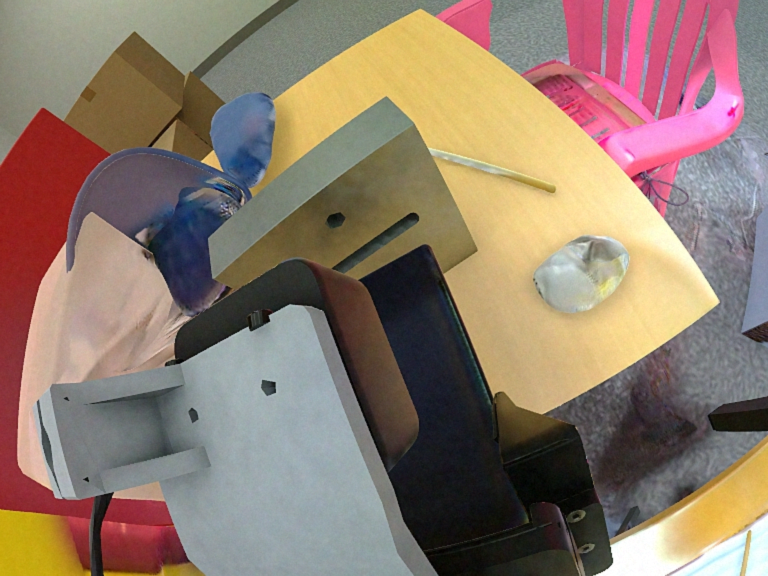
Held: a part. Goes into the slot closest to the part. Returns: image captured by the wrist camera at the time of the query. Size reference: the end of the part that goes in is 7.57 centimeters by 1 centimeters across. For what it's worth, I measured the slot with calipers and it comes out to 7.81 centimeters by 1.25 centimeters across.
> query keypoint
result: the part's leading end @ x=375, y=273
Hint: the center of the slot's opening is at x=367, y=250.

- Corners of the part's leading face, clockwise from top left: x=323, y=297, x=425, y=240, x=431, y=248, x=331, y=303
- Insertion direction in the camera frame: [-0.39, -0.76, 0.52]
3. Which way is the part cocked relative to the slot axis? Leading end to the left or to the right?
Right
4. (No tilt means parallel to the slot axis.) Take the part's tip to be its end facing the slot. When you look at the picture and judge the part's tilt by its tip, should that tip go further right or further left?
The tip should go further left.
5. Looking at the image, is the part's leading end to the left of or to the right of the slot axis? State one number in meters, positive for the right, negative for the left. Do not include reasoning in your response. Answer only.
-0.002
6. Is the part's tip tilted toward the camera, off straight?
No.
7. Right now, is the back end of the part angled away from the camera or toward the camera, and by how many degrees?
Toward the camera, 9.1 degrees
